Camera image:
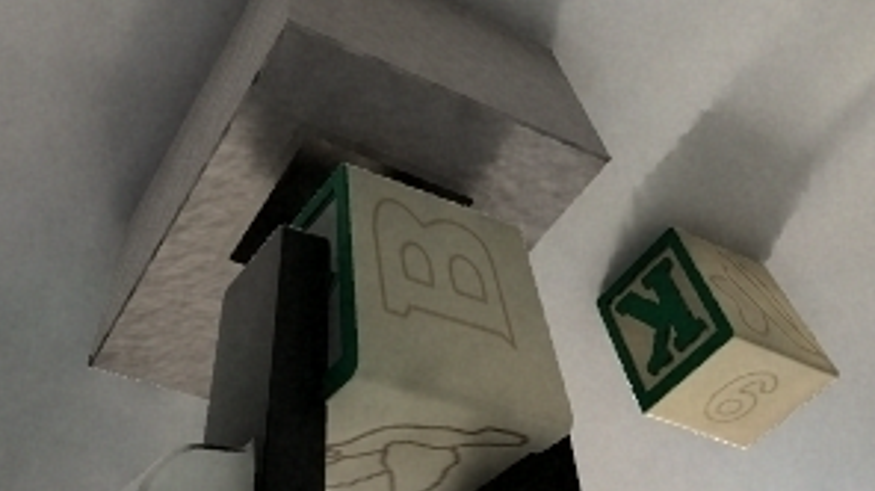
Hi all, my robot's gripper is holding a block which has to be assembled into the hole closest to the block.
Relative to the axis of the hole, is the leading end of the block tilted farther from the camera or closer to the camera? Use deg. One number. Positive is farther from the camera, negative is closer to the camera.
-7
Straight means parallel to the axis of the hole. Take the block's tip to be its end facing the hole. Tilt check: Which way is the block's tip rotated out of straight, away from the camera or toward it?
The tip is rotated 7° toward the camera.
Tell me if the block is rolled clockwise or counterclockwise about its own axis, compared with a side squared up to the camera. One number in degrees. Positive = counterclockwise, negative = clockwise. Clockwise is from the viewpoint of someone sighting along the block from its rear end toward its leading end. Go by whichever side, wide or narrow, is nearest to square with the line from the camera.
-35
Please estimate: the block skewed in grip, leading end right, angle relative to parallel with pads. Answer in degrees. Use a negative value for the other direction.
0
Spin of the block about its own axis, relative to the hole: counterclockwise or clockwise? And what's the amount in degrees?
clockwise, 1°
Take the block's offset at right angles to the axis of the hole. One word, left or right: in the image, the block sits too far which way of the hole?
right
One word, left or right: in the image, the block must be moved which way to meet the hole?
left
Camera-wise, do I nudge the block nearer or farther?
farther
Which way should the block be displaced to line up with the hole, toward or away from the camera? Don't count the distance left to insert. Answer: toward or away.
away
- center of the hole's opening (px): [349, 230]
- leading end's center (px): [382, 246]
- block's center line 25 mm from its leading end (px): [399, 415]
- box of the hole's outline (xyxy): [227, 134, 475, 312]
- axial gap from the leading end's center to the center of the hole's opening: 10.1 mm
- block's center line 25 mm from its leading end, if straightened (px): [402, 401]
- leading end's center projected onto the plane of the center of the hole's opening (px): [376, 199]
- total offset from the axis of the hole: 8.2 mm
